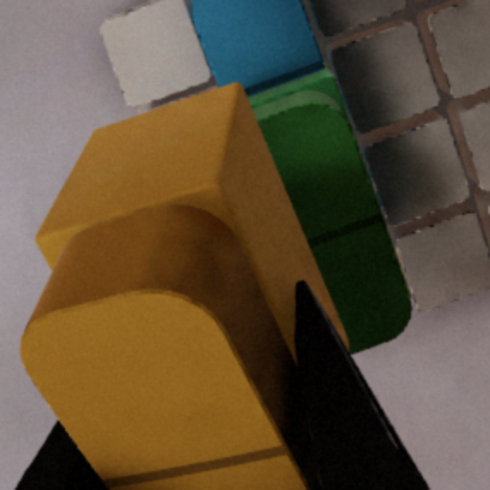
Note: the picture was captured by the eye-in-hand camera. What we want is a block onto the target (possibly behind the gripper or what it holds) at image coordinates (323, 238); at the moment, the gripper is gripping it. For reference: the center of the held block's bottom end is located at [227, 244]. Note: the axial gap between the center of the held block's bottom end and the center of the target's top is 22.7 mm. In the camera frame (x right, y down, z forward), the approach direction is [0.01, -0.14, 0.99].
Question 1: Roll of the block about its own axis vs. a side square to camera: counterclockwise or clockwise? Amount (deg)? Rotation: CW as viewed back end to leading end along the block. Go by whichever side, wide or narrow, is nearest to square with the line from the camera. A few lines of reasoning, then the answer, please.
Across its leading end, its midline runs from [158, 264] to [300, 223]
Square to the camera, that would run from [152, 231] to [303, 257]
So it's rolled about 30° counterclockwise
Answer: Counterclockwise, 30°

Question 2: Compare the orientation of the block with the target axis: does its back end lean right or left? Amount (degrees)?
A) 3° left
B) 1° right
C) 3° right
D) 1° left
A

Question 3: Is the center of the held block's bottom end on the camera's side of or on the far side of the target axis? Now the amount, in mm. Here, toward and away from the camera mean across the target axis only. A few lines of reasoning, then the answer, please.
Leading end at [227, 244], target at [323, 238]
Gap along the axis ≈ 22.7 mm
Pushed straight on, it lands at [233, 212]
Its miss has a component of 27.9 px towards the camera
Scale that way ≈ 4.34 px/mm
Offset = 27.9 / 4.34 = 6.4 mm
Answer: Camera's side, 6.4 mm

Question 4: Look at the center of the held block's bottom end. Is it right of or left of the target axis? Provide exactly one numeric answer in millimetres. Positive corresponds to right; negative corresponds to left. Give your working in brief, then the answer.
Leading end at [227, 244], target at [323, 238]
Gap along the axis ≈ 22.7 mm
Pushed straight on, it lands at [233, 212]
Its miss has a component of 89.6 px left
Scale that way ≈ 4.55 px/mm
Offset = 89.6 / 4.55 = 19.7 mm
Answer: -19.7

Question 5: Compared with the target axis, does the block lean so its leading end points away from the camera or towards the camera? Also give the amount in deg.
Towards, 15°

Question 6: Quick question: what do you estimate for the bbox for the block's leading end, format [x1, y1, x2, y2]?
[91, 79, 349, 375]

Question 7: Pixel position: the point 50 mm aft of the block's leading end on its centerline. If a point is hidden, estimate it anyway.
[195, 431]

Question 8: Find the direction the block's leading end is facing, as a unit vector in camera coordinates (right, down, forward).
[0.05, -0.38, 0.92]

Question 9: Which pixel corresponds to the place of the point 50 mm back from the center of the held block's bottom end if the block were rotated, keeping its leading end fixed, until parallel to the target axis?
[208, 359]
